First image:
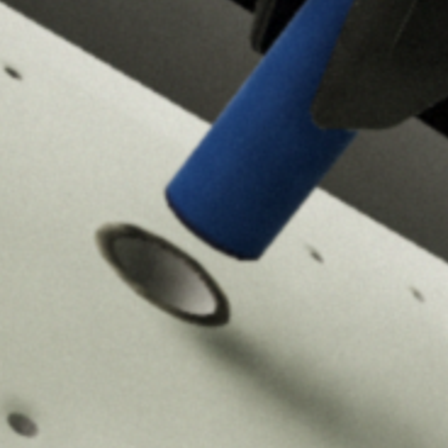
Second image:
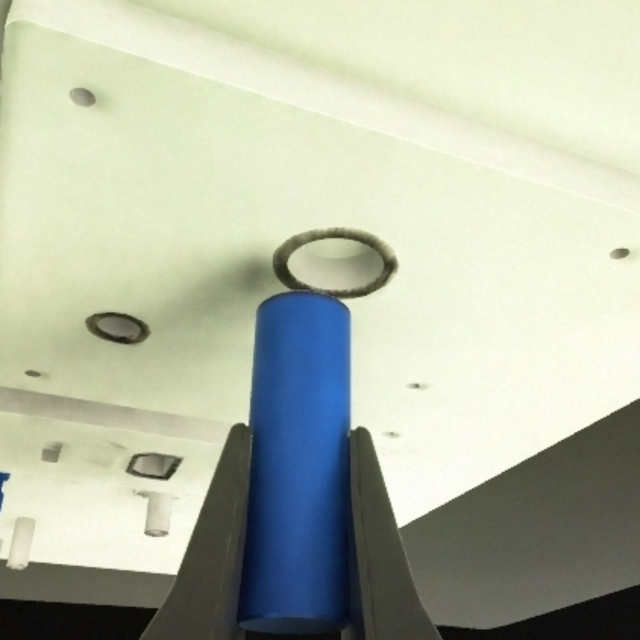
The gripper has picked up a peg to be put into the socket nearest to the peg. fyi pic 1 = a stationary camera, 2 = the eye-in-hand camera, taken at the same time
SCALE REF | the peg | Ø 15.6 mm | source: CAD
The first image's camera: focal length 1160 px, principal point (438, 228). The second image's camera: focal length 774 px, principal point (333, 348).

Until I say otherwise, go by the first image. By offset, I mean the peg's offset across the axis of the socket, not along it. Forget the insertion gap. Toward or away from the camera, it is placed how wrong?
Too much toward the camera
